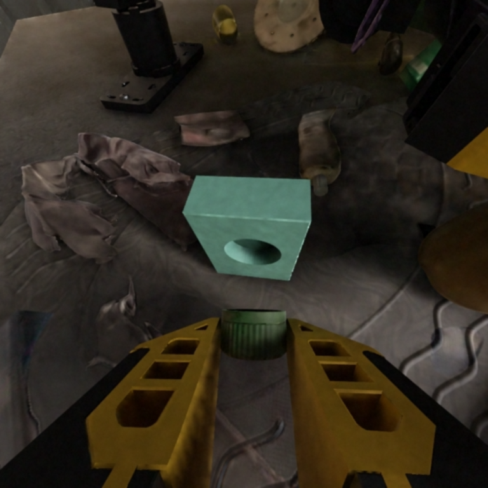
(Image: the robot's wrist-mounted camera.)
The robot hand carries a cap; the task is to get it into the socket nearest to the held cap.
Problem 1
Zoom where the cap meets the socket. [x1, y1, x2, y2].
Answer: [180, 180, 360, 360]
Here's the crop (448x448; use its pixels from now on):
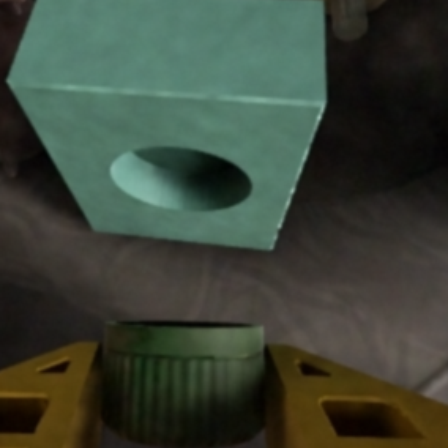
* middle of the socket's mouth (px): x=180, y=182
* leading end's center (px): x=183, y=323
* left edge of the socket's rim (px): x=110, y=173
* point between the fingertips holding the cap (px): x=182, y=358
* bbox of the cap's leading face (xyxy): [105, 320, 261, 328]
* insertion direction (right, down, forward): [0.14, -0.87, 0.47]
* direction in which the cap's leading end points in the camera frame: [0.02, -0.96, 0.29]
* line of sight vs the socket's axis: 64.4°
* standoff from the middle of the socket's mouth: 28.6 mm
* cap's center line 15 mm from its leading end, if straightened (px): x=172, y=415

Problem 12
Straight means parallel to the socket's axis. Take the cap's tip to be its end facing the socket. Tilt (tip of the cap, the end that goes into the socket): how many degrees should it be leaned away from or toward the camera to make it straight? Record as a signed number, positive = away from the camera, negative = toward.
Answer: 11.9°

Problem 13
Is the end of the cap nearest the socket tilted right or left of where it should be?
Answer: left

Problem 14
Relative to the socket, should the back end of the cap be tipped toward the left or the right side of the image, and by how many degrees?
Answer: Toward the left side, 7.1 degrees

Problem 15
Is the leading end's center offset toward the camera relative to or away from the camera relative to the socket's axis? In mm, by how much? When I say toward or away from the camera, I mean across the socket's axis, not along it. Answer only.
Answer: toward, 0.4 mm
